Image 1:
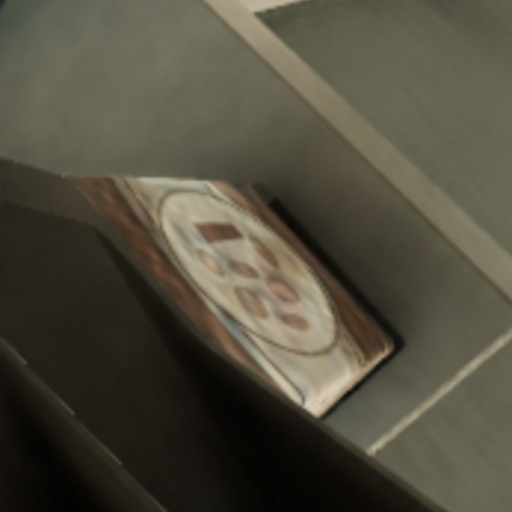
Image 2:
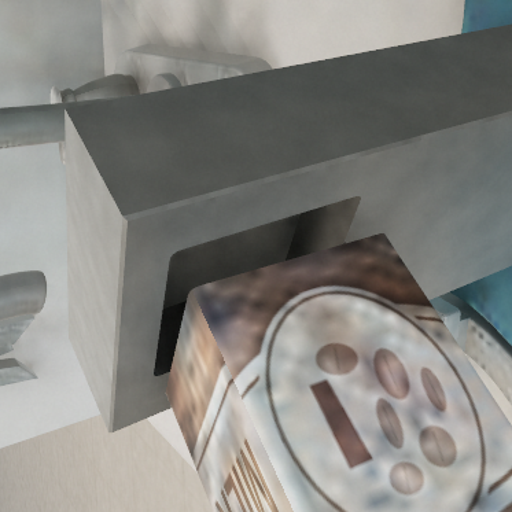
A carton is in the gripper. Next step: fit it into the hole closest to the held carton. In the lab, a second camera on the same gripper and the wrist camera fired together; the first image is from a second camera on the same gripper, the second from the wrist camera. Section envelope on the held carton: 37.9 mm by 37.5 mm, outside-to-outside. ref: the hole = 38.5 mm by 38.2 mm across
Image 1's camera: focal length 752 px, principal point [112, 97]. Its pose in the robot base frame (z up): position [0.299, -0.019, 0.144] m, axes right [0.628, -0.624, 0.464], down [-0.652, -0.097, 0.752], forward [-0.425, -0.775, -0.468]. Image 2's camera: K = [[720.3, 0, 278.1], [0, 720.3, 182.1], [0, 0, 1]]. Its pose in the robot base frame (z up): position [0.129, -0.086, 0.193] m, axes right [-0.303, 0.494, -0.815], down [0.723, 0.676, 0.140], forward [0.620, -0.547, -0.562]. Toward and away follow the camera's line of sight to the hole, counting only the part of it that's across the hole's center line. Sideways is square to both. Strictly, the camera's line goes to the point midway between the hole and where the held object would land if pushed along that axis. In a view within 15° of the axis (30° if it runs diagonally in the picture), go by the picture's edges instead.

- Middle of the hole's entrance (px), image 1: [259, 324]
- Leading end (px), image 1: [243, 327]
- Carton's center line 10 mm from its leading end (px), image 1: [219, 336]
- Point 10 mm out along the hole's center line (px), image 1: [232, 331]
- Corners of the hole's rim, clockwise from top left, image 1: [258, 178], [408, 344], [260, 476], [142, 308]
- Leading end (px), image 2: [271, 317]
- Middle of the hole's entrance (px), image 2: [254, 289]
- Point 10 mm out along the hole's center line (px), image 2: [281, 330]
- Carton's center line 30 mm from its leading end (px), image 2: [351, 471]
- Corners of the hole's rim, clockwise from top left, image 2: [170, 253], [363, 194], [315, 314], [153, 378]
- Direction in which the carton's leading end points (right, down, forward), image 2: [-0.43, -0.73, 0.52]
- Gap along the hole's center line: 6.5 mm
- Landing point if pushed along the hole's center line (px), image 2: [254, 290]
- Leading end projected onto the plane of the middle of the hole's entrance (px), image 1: [260, 322]
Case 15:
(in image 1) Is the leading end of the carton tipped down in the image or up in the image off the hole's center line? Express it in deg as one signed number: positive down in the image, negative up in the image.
-1
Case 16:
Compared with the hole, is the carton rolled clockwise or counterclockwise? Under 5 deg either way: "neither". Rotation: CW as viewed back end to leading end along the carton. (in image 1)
neither
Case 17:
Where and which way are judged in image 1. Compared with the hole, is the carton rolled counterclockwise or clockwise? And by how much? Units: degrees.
Counterclockwise, 1 deg
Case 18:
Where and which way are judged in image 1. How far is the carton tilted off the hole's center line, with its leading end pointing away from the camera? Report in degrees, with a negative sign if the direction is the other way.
5
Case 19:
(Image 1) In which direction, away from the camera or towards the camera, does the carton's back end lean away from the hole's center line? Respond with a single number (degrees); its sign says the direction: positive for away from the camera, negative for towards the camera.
-5
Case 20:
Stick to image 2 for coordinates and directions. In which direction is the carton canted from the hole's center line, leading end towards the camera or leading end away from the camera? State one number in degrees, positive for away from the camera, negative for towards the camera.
-2
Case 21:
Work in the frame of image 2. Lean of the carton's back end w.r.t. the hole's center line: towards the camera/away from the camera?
Away
